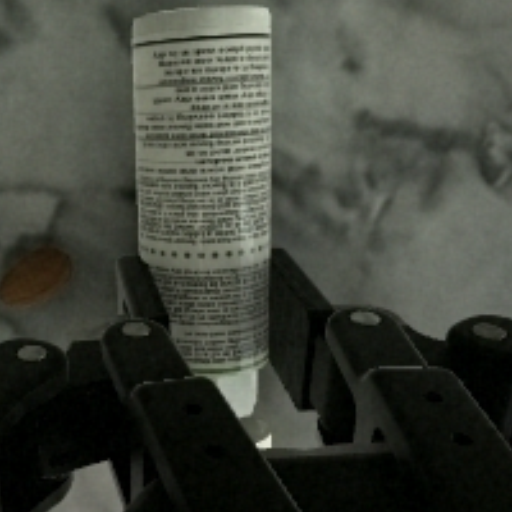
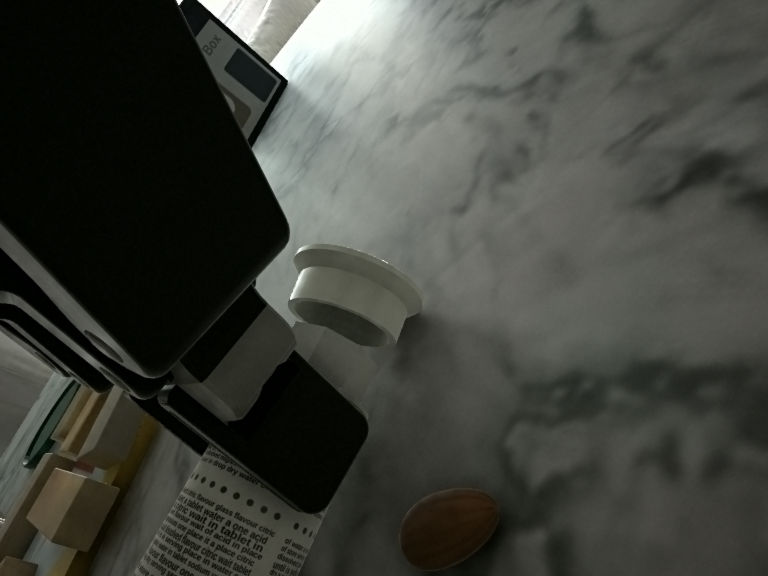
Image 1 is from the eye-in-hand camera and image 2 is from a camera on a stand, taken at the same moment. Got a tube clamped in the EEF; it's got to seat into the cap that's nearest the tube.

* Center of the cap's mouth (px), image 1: (208, 426)
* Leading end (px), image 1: (206, 401)
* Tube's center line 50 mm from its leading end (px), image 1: (203, 192)
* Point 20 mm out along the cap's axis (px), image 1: (207, 344)
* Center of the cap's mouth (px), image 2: (341, 325)
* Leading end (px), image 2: (332, 348)
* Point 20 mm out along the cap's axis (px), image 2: (311, 401)
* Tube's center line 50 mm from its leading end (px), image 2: (222, 560)
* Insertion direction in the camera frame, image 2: [0.32, -0.87, 0.37]
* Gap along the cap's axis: 6 mm
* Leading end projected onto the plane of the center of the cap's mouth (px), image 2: (342, 325)
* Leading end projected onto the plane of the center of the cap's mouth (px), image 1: (206, 427)
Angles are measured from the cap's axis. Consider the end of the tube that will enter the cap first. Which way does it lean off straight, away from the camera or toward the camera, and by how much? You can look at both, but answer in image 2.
Away from the camera, 5°
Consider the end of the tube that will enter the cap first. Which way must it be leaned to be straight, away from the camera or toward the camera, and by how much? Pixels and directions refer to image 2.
Toward the camera, 5°
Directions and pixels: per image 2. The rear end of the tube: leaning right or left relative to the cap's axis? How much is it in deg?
Left, 6°
